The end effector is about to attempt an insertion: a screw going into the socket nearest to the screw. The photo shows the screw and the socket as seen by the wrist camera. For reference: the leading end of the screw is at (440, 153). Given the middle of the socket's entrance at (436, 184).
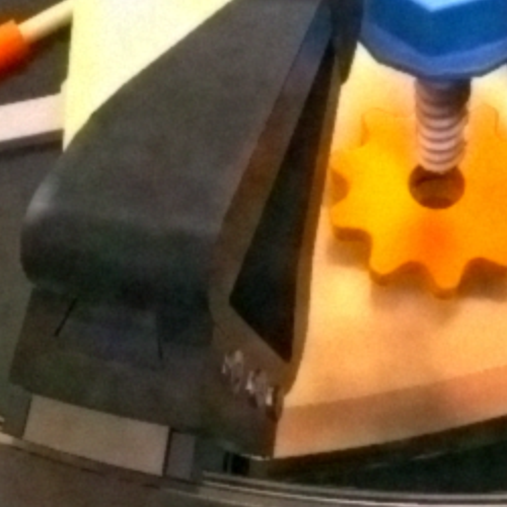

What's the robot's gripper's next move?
Tilt the screw's upper end 5° right and 7° towards the camera, pivoting on its leading end. Then guide it straight in.
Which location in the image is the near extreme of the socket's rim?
(432, 209)
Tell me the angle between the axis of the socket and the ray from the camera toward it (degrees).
25°
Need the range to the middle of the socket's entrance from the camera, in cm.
18.5 cm
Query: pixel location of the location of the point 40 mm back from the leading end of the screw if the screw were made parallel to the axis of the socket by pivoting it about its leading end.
(457, 53)
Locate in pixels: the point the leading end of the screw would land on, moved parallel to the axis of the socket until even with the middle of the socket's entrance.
(435, 183)
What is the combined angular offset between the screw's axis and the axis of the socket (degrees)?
8°
